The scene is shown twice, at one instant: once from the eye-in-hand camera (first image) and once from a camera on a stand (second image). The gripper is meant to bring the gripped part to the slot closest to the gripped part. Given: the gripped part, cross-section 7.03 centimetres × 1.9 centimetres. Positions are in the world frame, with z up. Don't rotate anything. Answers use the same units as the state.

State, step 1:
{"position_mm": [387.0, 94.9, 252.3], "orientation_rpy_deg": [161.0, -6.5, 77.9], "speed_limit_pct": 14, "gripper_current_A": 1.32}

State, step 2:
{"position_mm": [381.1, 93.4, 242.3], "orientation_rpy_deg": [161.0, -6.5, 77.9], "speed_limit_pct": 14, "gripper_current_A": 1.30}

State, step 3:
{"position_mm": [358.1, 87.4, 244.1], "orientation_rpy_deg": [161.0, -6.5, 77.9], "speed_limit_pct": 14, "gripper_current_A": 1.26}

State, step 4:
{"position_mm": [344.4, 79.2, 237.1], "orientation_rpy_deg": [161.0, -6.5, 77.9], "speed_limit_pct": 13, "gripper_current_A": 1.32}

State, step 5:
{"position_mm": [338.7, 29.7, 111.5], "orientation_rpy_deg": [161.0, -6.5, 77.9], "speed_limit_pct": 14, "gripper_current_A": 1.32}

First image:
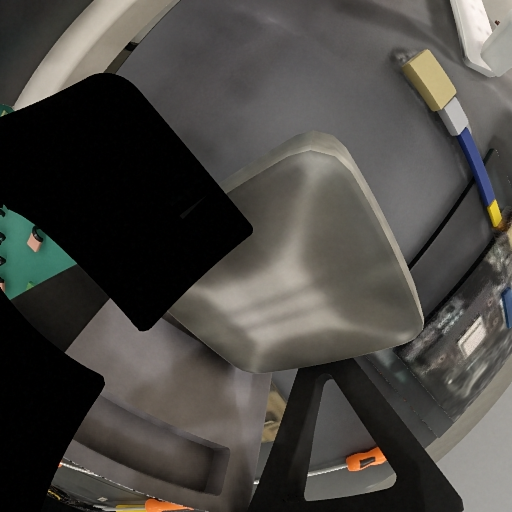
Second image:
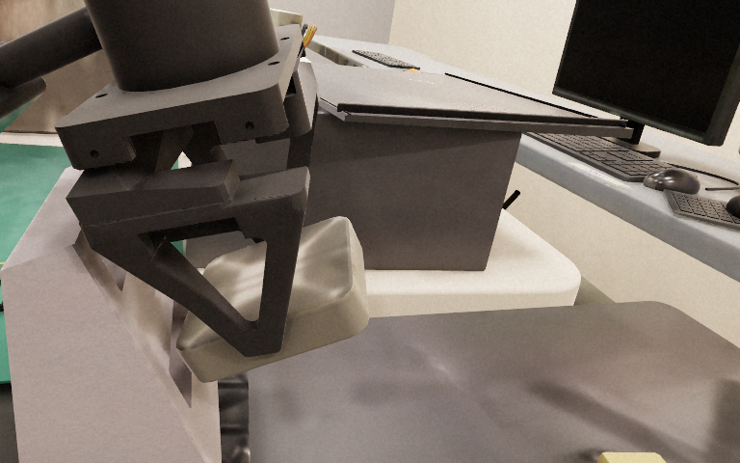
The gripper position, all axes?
[338.7, 29.7, 111.5]
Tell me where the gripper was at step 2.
[381.1, 93.4, 242.3]
